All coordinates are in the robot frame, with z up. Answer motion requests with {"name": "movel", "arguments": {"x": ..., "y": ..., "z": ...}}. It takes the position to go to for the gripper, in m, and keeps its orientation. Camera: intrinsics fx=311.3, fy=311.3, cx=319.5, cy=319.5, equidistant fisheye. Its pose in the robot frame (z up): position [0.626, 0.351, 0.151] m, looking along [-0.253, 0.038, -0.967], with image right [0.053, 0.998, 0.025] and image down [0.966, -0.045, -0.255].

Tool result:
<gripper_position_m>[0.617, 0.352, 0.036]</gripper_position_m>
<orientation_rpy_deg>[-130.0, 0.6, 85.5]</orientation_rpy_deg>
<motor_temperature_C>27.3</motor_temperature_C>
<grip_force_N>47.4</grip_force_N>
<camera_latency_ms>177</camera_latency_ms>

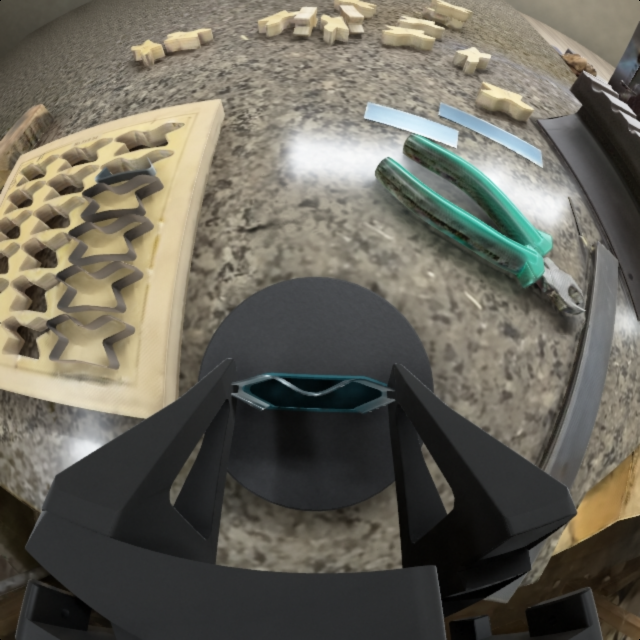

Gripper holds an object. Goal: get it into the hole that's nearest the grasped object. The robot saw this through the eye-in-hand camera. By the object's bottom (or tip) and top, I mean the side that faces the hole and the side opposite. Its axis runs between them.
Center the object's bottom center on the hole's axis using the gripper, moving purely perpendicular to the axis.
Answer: {"name": "movel", "arguments": {"x": 0.617, "y": 0.354, "z": 0.036}}
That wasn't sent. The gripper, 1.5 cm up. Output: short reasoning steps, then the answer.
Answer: Now at [0.617, 0.352, 0.036]
Move by [0.000, 0.000, 0.015]
x: 0.617 + 0.000 = 0.617
y: 0.352 + 0.000 = 0.352
z: 0.036 + 0.015 = 0.051
Final answer: {"name": "movel", "arguments": {"x": 0.617, "y": 0.352, "z": 0.051}}
